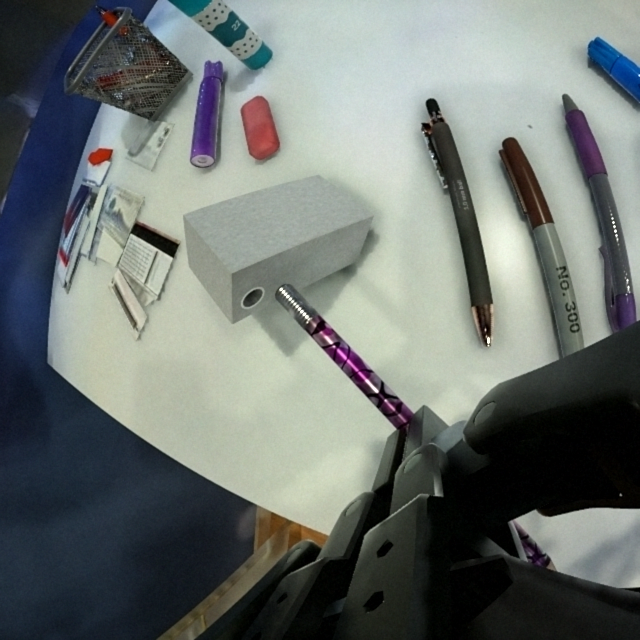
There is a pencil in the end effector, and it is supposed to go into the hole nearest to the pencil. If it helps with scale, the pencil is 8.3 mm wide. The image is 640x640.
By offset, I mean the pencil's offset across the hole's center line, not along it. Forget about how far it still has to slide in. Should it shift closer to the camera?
No

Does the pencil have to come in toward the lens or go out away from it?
out

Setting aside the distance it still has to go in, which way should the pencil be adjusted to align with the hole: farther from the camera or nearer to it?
Farther

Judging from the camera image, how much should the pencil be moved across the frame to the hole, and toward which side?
10.8 mm toward the left

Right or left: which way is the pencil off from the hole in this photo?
It's off to the right.
